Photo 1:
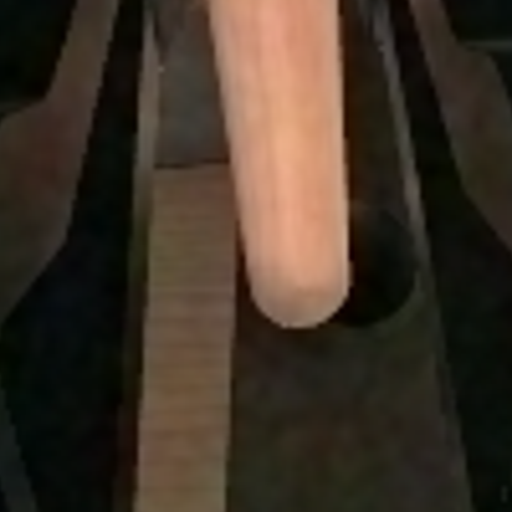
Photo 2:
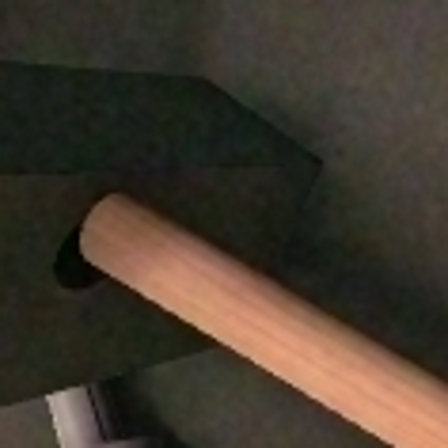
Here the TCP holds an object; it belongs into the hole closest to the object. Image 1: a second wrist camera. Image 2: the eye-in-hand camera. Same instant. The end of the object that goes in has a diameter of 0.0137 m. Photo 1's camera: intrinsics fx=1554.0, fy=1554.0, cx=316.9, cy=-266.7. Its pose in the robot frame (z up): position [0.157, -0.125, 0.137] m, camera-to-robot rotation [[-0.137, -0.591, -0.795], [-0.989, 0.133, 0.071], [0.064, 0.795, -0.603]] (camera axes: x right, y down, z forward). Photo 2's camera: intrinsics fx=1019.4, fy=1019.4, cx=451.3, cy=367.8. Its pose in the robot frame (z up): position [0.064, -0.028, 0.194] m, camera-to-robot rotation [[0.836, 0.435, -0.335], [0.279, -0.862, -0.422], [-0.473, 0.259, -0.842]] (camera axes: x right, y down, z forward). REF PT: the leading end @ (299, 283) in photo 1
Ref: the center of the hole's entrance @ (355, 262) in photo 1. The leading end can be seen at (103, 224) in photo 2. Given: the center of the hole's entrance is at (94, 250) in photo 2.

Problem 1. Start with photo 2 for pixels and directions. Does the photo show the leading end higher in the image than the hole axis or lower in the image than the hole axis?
Higher
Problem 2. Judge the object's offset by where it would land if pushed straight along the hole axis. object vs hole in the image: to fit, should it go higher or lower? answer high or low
low
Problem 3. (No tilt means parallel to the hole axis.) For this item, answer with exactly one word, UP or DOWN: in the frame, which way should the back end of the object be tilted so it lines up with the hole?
DOWN
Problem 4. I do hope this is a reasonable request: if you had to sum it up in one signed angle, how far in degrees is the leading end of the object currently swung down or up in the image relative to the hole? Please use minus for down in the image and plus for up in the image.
-6.9°
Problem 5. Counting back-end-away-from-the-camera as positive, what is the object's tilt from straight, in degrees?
3.4 degrees
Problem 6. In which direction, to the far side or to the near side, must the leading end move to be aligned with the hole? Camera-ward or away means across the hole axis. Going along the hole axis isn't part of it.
Far side
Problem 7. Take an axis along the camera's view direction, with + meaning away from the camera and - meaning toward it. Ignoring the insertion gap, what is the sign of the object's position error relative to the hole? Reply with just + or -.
-
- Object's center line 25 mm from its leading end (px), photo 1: (291, 195)
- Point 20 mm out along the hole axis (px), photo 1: (363, 211)
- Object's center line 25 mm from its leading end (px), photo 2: (220, 293)
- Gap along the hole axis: 3.0 mm
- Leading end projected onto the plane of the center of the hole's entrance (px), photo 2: (91, 214)
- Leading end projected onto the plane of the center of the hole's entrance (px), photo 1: (299, 290)
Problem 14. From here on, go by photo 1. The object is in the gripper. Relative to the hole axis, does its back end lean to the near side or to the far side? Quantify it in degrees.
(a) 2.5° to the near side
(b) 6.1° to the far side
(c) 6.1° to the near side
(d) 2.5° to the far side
b
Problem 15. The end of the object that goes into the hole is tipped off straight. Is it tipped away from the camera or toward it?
toward
